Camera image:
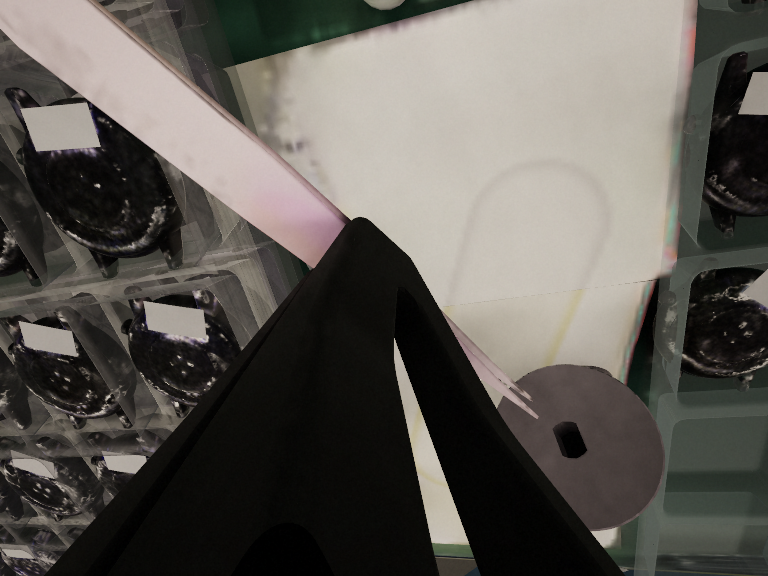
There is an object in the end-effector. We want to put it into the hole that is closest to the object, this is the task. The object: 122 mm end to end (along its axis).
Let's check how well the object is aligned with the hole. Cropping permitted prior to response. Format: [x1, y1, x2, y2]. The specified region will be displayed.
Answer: [480, 360, 630, 510]
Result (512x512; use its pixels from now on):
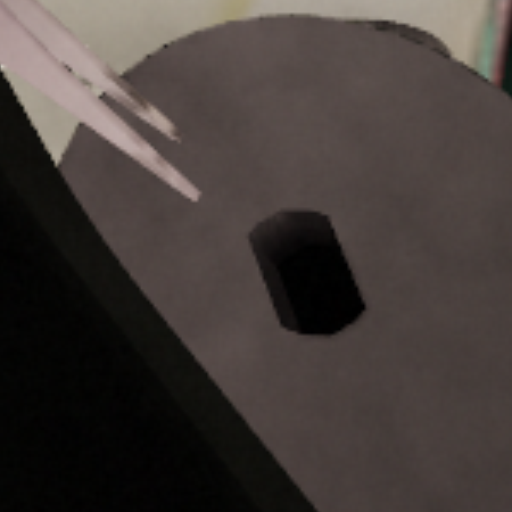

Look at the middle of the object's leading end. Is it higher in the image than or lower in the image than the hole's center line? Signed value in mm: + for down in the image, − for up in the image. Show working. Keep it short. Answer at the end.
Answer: Leading end at (185, 165), hole at (305, 271)
Gap along the axis ≈ 16.3 mm
Pushed straight in, it lands at (221, 204)
Its miss has a component of 75.2 px up in the image
Scale that way ≈ 12.55 px/mm
Offset = 75.2 / 12.55 = 6.0 mm
=> -6.0

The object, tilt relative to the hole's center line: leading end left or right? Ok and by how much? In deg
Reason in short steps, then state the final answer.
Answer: Leading end at (185, 165)
20 mm back along its center line: (48, 55)
If it were straight, that would be at (128, 102)
The difference has a component of 75.2 px left
At about 14.81 px/mm, that's 75.2 / 14.81 = 5.1 mm
Its rear end leans asin(5.1 / 20) = 15° that way, so its leading end points right
=> 15 degrees right

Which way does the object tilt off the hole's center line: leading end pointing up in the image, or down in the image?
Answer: down

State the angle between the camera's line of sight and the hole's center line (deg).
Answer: 9

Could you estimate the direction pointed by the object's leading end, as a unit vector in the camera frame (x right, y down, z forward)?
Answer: [0.68, 0.54, 0.50]
